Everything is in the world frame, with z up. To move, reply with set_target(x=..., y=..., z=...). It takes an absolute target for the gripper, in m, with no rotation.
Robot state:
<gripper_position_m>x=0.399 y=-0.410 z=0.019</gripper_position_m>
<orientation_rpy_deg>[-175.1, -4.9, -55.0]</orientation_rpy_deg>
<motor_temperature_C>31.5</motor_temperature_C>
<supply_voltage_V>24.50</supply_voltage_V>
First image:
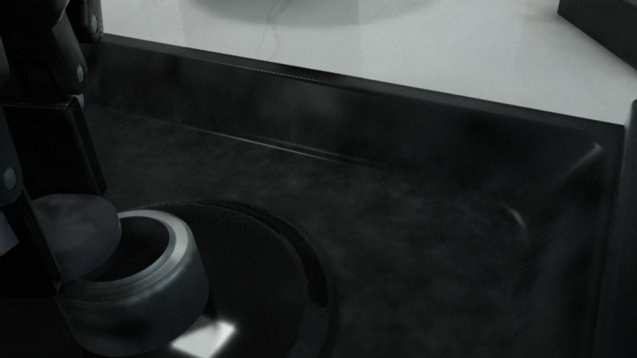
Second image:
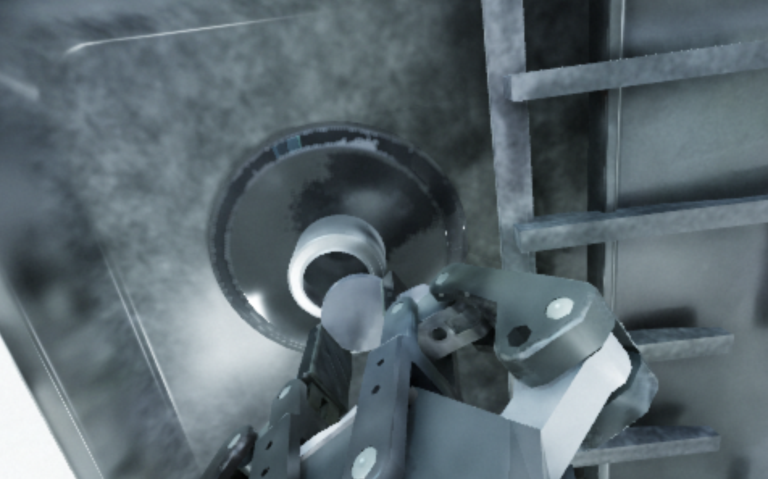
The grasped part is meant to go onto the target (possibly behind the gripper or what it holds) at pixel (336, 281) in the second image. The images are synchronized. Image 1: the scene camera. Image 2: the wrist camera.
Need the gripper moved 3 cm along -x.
set_target(x=0.369, y=-0.410, z=0.019)
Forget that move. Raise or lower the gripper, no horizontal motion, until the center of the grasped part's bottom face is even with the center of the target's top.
set_target(x=0.399, y=-0.410, z=0.014)
